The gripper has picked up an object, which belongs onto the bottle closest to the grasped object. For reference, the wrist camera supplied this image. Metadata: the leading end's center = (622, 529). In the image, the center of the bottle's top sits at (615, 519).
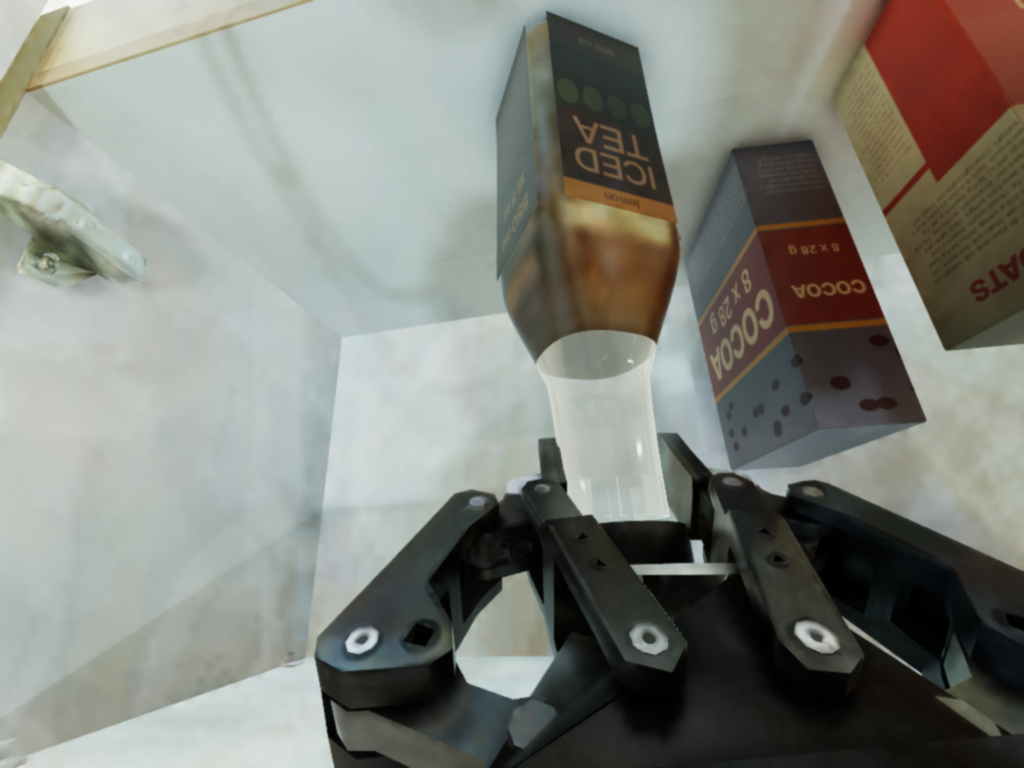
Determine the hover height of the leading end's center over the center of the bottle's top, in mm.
3.3

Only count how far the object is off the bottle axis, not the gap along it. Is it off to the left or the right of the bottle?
right

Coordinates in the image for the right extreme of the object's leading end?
(687, 525)

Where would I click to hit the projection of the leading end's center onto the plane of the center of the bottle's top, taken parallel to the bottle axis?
(620, 518)

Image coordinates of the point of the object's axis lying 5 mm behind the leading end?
(624, 545)

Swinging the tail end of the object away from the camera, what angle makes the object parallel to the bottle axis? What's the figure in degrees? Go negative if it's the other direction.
4.2

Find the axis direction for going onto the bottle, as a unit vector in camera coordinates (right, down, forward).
[-0.04, -0.93, 0.36]

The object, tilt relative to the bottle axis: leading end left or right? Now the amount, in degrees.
0.1 degrees right

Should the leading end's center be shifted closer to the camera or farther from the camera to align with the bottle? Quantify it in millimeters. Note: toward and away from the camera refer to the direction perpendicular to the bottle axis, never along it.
Can't tell exactly from this view: somewhere between 6.0 mm closer and 18.0 mm farther. I'd look again from closer, or from another side.

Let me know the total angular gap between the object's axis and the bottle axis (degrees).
4.2
